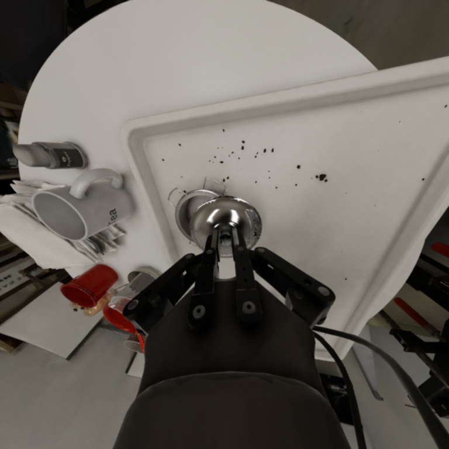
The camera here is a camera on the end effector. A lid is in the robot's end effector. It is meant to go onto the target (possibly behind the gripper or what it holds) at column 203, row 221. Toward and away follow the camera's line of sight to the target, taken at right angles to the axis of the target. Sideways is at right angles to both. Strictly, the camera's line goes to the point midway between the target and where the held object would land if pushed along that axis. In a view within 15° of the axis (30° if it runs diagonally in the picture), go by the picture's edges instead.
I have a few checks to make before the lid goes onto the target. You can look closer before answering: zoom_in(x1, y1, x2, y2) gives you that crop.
zoom_in(160, 100, 360, 300)
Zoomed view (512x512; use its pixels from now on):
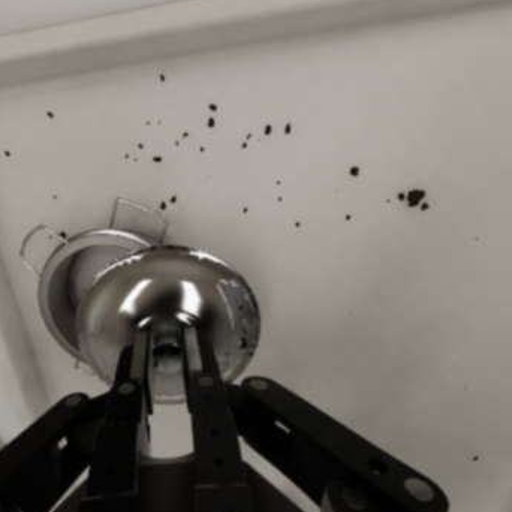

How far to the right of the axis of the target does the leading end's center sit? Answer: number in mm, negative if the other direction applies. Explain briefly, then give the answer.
Leading end at (168, 334), target at (111, 311)
Gap along the axis ≈ 34.3 mm
Pushed straight on, it lands at (175, 307)
Its miss has a component of 56.8 px to the right
Scale that way ≈ 1.59 px/mm
Offset = 56.8 / 1.59 = 35.7 mm
So: +35.7

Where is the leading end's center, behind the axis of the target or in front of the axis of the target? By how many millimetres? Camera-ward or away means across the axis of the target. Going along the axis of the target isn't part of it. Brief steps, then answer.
Leading end at (168, 334), target at (111, 311)
Gap along the axis ≈ 34.3 mm
Pushed straight on, it lands at (175, 307)
Its miss has a component of 30.2 px toward the viewer
Scale that way ≈ 1.4 px/mm
Offset = 30.2 / 1.4 = 21.6 mm
So: 21.6 mm in front

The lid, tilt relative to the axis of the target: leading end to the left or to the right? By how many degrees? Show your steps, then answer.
Leading end at (168, 334)
20 mm back along its center line: (168, 356)
If it were straight, that would be at (162, 355)
The difference has a component of 5.5 px to the right
At about 2.09 px/mm, that's 5.5 / 2.09 = 2.6 mm
Its tail end leans asin(2.6 / 20) = 7° that way, so its leading end points to the left
So: 7° left

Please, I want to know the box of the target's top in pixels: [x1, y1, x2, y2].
[37, 233, 187, 373]

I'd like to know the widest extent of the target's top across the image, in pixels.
157

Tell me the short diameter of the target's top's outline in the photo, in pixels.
133

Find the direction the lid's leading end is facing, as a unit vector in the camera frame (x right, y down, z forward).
[0.00, -0.48, 0.88]

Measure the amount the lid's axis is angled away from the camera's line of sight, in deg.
31

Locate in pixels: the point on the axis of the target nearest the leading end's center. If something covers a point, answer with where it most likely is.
(93, 338)
